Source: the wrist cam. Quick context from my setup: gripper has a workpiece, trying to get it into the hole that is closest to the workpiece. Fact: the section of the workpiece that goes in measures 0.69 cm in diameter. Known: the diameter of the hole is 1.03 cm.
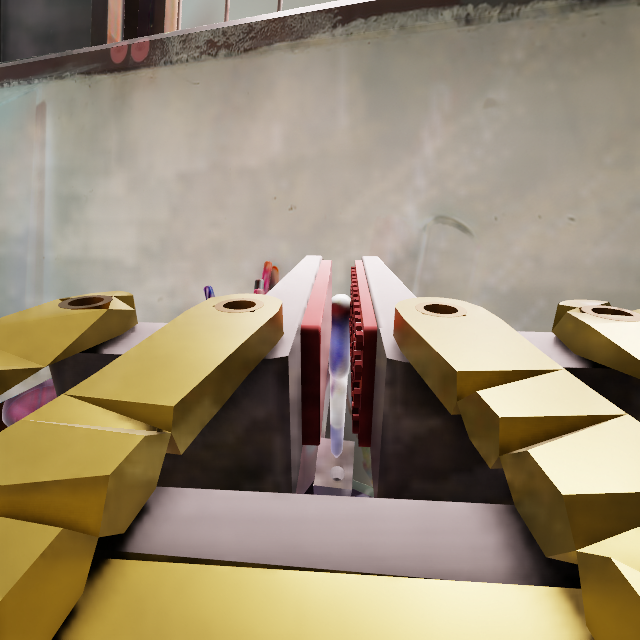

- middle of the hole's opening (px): (337,473)
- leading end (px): (336,456)
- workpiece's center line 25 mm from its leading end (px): (336,443)
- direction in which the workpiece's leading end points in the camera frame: [0.03, 0.60, 0.80]
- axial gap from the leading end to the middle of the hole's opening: 34.9 mm
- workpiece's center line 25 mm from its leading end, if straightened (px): (337,438)
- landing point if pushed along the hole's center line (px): (334,477)
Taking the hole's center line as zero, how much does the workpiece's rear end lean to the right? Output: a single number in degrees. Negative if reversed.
-0.8
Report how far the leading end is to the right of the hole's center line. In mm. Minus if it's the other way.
-1.4
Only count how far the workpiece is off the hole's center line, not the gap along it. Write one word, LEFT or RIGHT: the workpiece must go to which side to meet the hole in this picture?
RIGHT
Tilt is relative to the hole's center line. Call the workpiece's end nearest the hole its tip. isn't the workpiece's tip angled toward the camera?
no
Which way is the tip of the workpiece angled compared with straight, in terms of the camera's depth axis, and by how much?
Away from the camera, 6.4°
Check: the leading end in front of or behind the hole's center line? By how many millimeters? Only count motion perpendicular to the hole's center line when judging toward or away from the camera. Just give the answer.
in front, 3.1 mm
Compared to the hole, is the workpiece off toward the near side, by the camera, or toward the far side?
Toward the near side, 3.1 mm.
